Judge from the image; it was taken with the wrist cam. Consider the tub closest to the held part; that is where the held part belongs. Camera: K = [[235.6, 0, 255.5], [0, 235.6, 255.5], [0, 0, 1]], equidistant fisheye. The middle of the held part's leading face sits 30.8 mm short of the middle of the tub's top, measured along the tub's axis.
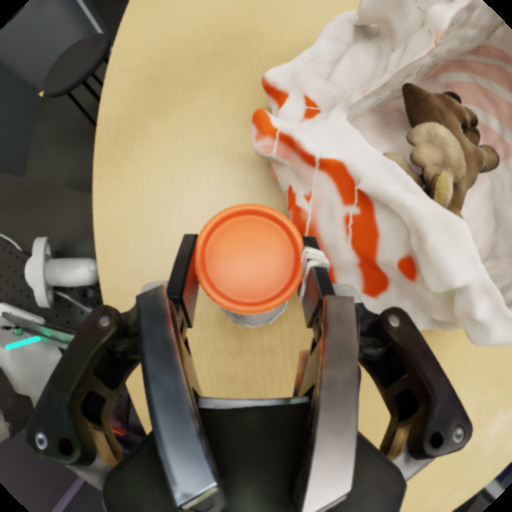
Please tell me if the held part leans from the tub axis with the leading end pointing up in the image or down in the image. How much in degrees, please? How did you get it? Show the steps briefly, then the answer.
Leading end at (249,260)
10 mm back along its center line: (250,254)
If it were straight, that would be at (249,260)
The difference has a component of 5.5 px up in the image
At about 2.31 px/mm, that's 5.5 / 2.31 = 2.4 mm
Its rear end leans asin(2.4 / 10) = 14° that way, so its leading end points down in the image
=> 14 degrees down
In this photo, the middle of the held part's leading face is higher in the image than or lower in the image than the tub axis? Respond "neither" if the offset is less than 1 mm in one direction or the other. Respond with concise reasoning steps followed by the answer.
Leading end at (249,260), tub at (253,292)
Gap along the axis ≈ 30.8 mm
Pushed straight on, it lands at (250,259)
Its miss has a component of 32.3 px up in the image
Scale that way ≈ 1.64 px/mm
Offset = 32.3 / 1.64 = 19.7 mm
=> Higher
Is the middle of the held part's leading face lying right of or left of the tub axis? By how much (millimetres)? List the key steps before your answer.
Leading end at (249,260), tub at (253,292)
Gap along the axis ≈ 30.8 mm
Pushed straight on, it lands at (250,259)
Its miss has a component of 3.2 px left
Scale that way ≈ 1.65 px/mm
Offset = 3.2 / 1.65 = 1.9 mm
=> 1.9 mm left
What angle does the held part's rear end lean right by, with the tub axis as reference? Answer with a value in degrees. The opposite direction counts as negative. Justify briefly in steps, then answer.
Leading end at (249,260)
10 mm back along its center line: (250,254)
If it were straight, that would be at (249,260)
The difference has a component of 0.9 px right
At about 2.31 px/mm, that's 0.9 / 2.31 = 0.4 mm
Its rear end leans asin(0.4 / 10) = 2° that way, so its leading end points left
=> +2
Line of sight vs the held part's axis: 13 degrees
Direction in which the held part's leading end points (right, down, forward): [-0.05, 0.25, 0.97]
